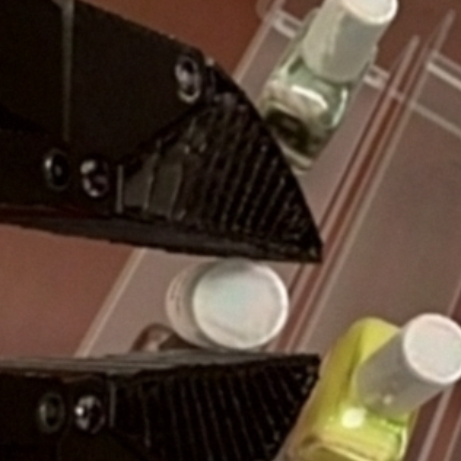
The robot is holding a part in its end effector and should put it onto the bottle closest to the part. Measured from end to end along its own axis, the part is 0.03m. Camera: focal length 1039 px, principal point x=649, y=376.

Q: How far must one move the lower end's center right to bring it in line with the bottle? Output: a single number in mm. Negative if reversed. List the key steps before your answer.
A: Lower end at x=212, y=305, bottle at x=188, y=358
Gap along the axis ≈ 23.6 mm
Pushed straight on, it lands at x=187, y=342
Its miss has a component of 2.8 px left
Scale that way ≈ 5.19 px/mm
Offset = 2.8 / 5.19 = 0.5 mm
Answer: 0.5

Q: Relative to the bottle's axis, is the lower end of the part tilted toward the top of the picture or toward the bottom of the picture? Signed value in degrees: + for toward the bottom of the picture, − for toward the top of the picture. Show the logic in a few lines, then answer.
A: Lower end at x=212, y=305
30 mm back along its center line: x=240, y=304
If it were straight, that would be at x=250, y=246
The difference has a component of 55.3 px toward the bottom of the picture
At about 5.5 px/mm, that's 55.3 / 5.5 = 10.1 mm
Its top leans asin(10.1 / 30) = 20° that way, so its lower end points toward the top of the picture
Answer: -20

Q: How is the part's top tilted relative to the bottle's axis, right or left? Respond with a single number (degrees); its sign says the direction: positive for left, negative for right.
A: 0

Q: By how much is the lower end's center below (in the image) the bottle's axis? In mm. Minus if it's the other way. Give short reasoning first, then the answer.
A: Lower end at x=212, y=305, bottle at x=188, y=358
Gap along the axis ≈ 23.6 mm
Pushed straight on, it lands at x=187, y=342
Its miss has a component of 15.5 px toward the top of the picture
Scale that way ≈ 4.54 px/mm
Offset = 15.5 / 4.54 = 3.4 mm
Answer: -3.4
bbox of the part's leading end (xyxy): [165, 262, 256, 347]
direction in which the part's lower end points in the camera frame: [-0.52, -0.06, 0.85]
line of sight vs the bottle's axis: 20°
